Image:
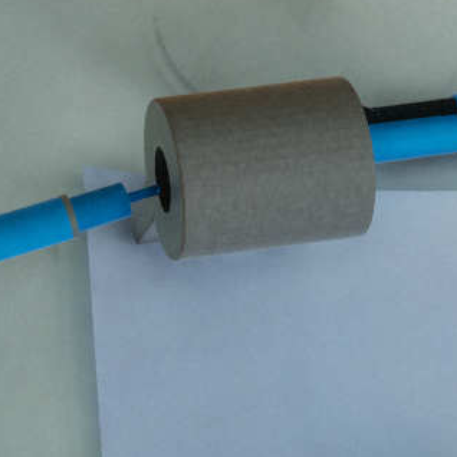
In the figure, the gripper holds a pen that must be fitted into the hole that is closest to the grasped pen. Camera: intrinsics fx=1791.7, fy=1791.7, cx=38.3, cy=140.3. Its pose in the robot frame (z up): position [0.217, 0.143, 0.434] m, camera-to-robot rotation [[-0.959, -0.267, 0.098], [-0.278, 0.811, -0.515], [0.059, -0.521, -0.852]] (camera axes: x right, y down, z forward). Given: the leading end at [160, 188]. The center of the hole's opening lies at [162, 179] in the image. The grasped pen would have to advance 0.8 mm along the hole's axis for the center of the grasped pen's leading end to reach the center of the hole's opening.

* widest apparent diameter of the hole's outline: 67 px
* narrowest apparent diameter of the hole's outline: 14 px
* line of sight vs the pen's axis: 78 degrees
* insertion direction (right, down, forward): [0.98, -0.12, 0.14]
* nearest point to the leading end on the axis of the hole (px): [159, 180]
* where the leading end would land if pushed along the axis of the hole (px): [163, 188]
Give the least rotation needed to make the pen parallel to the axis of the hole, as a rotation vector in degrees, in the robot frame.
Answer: [2, -4, -8]
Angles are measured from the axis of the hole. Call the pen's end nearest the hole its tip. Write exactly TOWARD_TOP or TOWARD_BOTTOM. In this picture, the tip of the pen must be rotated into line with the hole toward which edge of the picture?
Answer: TOWARD_BOTTOM
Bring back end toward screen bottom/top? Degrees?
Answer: Toward screen top, 10°
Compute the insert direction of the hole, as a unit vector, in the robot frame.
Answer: [-0.90, -0.44, 0.00]
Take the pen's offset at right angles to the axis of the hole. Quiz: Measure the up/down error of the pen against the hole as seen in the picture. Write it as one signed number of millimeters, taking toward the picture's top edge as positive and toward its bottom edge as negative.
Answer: -2.1 mm
